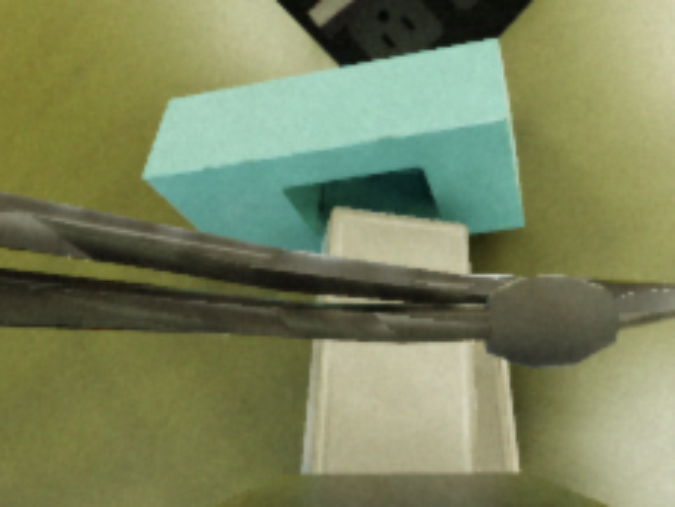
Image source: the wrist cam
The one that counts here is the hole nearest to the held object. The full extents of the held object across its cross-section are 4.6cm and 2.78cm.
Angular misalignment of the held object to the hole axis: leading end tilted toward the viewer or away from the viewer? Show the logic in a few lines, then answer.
If it were straight, the held object would be seen about 56° from end-on
It's seen about 63° from end-on
Its tail end leans 63 - 56 = 7° away from the viewer, so its leading end points toward the viewer
So: Toward

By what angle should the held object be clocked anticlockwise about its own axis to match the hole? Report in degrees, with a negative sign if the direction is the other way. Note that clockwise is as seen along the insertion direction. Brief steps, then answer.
Across its leading end, its midline runs from x=327, y=224 to x=454, y=240
Matched to the hole, that would run from x=331, y=240 to x=456, y=225
So it's rolled about 30° clockwise
So: +30

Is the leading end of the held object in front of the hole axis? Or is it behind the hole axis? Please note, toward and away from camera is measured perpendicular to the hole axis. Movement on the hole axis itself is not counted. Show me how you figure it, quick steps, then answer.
Leading end at x=393, y=232, hole at x=364, y=204
Gap along the axis ≈ 6.9 mm
Pushed straight in, it lands at x=393, y=216
Its miss has a component of 10.7 px away from the viewer
Scale that way ≈ 1.67 px/mm
Offset = 10.7 / 1.67 = 6.4 mm
So: Behind

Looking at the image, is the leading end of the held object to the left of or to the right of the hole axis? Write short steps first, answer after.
Leading end at x=393, y=232, hole at x=364, y=204
Gap along the axis ≈ 6.9 mm
Pushed straight in, it lands at x=393, y=216
Its miss has a component of 29.5 px to the right
Scale that way ≈ 2.88 px/mm
Offset = 29.5 / 2.88 = 10.2 mm
So: Right

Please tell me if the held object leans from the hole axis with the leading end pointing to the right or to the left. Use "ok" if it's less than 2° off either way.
ok
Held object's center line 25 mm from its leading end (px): x=391, y=300
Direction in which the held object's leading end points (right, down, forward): [-0.03, -0.89, 0.45]
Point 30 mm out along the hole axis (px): x=359, y=281
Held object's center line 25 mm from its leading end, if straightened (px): x=391, y=297
